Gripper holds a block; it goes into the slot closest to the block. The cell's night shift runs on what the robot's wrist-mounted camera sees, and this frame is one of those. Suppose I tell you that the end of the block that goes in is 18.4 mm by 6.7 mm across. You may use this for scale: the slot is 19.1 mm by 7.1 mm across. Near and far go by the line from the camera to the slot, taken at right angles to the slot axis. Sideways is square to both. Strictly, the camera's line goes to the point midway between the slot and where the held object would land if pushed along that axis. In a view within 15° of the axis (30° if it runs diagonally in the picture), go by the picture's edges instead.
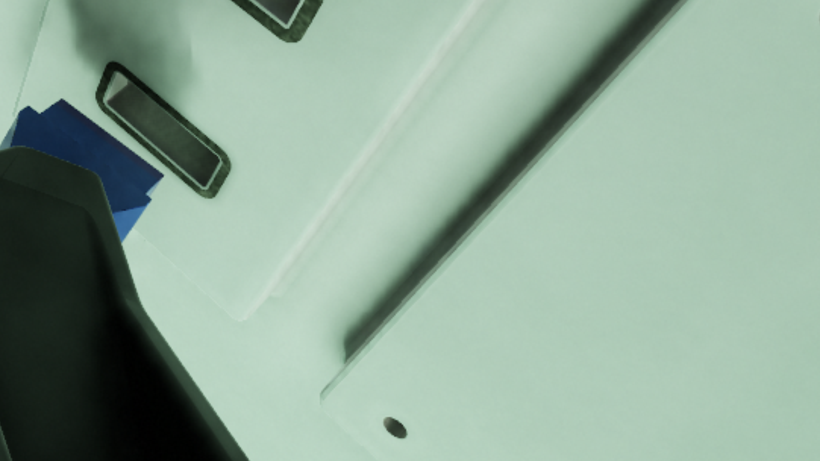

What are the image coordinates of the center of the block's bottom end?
(101, 152)
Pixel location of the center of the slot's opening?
(160, 130)
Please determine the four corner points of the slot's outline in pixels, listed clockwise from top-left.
(116, 73), (218, 159), (203, 186), (105, 102)
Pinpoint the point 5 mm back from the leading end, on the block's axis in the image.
(86, 165)
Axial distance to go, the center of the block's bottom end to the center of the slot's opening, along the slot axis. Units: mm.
8.5 mm
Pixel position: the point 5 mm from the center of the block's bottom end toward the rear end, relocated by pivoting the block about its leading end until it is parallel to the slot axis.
(78, 171)
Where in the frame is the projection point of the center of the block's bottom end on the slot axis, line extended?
(122, 161)
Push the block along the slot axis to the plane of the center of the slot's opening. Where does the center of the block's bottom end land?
(139, 121)
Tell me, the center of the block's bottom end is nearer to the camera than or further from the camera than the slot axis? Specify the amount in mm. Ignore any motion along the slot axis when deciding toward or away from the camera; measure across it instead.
2.6 mm further
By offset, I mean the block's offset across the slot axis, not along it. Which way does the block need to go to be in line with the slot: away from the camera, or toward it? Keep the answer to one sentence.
It needs to go toward the camera.
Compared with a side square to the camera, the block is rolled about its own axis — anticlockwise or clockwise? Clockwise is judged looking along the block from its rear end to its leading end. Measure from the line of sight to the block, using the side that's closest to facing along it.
Anticlockwise
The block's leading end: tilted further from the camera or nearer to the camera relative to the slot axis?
Further
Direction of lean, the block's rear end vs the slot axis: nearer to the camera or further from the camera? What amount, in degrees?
24° nearer
